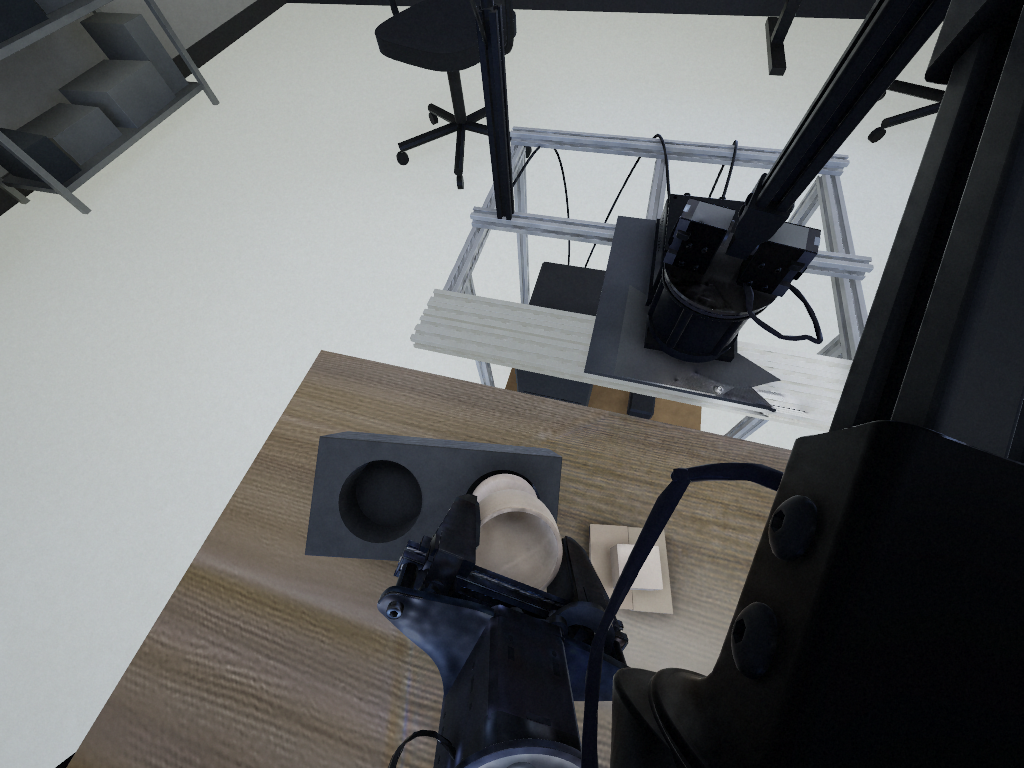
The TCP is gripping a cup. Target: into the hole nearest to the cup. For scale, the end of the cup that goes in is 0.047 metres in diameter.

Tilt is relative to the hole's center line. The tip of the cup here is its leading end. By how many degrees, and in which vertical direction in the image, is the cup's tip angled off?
8° up
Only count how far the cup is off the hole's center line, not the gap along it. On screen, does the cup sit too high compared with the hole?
Yes
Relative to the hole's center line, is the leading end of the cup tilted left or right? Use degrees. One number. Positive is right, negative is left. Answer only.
-1
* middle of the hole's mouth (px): (502, 510)
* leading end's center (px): (503, 506)
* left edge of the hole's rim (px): (461, 511)
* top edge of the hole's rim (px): (502, 469)
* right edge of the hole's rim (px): (541, 509)
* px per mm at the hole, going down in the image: 1.6
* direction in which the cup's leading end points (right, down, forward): [-0.11, -0.08, 0.99]
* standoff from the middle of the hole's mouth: 14 mm
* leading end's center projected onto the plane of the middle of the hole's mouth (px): (502, 501)
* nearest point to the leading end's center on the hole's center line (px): (503, 516)
